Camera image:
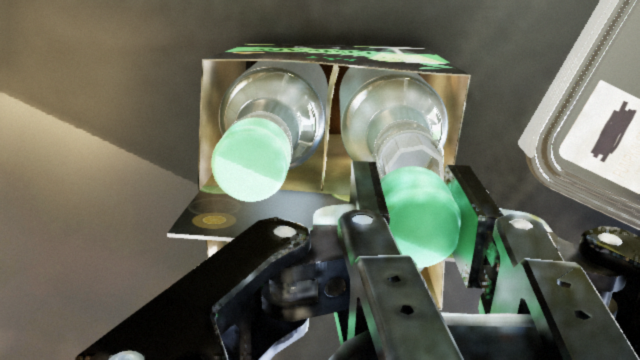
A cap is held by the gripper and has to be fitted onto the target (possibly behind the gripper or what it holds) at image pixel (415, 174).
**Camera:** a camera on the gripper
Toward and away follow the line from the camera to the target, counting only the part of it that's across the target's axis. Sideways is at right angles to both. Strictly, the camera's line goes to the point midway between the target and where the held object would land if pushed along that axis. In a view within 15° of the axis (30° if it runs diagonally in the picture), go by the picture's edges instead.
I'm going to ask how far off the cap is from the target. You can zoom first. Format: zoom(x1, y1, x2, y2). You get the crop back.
zoom(340, 150, 490, 300)
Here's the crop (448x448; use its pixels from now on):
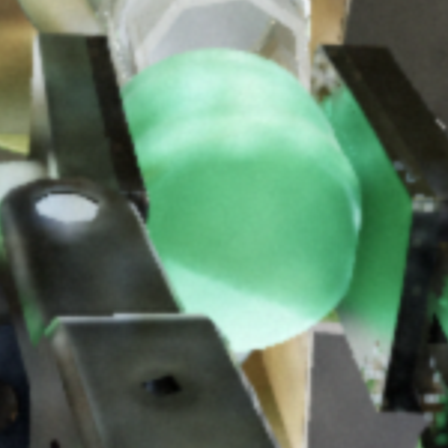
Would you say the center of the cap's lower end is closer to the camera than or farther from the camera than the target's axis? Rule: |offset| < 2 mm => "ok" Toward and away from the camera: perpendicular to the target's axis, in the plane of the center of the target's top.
farther
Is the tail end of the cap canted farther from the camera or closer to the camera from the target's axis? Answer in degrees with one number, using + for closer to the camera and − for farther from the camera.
-6
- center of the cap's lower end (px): (206, 157)
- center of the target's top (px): (224, 71)
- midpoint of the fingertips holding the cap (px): (201, 124)
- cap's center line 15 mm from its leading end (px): (232, 228)
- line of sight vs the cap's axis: 29°
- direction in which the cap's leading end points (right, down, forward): [-0.02, -0.42, 0.91]
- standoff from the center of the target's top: 12.7 mm
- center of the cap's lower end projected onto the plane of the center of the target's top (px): (191, 116)
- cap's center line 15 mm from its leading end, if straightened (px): (226, 214)
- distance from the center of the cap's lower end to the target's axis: 6.3 mm
